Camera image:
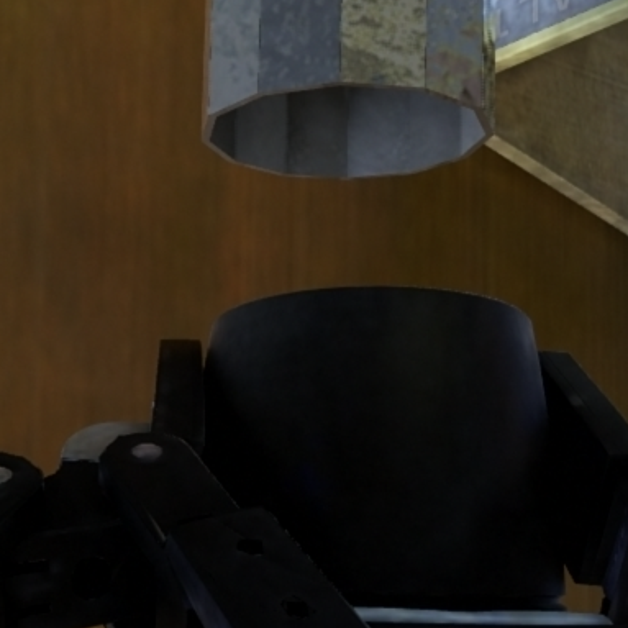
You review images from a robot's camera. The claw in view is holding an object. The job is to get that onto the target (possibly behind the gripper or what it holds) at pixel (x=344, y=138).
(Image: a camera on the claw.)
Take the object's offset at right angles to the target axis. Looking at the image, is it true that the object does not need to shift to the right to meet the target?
Yes

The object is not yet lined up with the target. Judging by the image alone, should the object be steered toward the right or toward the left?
Toward the left

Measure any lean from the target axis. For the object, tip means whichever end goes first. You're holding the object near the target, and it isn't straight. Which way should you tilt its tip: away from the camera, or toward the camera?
toward

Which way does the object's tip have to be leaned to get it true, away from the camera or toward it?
Toward

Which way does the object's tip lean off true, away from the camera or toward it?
Away

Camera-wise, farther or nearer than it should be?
Nearer

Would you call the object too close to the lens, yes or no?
Yes
